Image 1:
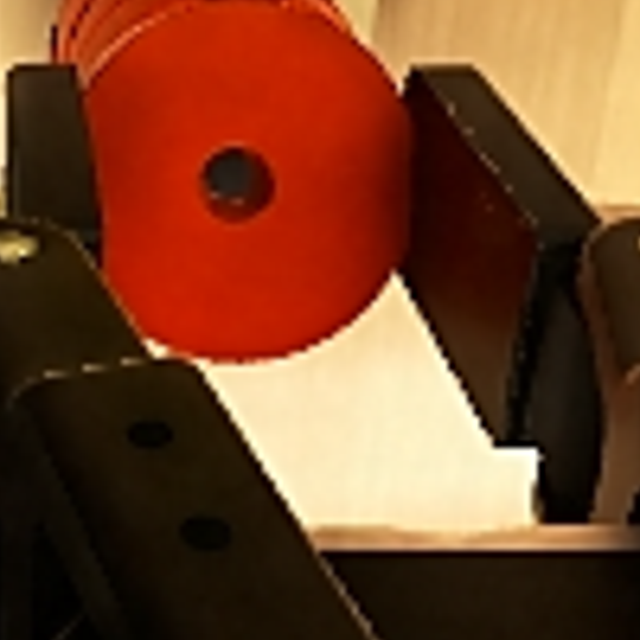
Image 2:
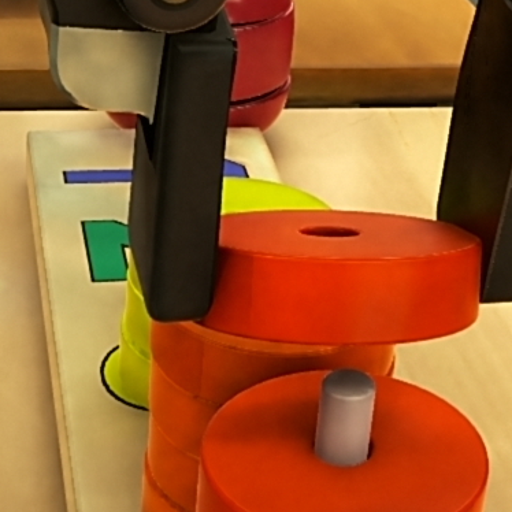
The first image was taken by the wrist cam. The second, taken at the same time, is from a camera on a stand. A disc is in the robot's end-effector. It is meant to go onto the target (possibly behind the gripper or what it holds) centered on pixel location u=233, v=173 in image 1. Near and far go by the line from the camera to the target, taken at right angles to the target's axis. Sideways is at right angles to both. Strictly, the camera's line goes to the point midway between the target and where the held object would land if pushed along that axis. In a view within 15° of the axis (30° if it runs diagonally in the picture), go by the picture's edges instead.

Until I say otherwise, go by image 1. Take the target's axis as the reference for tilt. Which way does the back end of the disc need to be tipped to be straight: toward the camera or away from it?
The back end needs to be tipped away from the camera.
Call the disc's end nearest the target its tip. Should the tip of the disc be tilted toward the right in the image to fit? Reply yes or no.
yes
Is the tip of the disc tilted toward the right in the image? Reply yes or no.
no
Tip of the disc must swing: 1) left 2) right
2
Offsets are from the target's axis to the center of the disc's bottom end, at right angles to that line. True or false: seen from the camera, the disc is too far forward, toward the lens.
True
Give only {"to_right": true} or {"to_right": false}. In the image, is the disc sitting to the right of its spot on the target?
{"to_right": false}
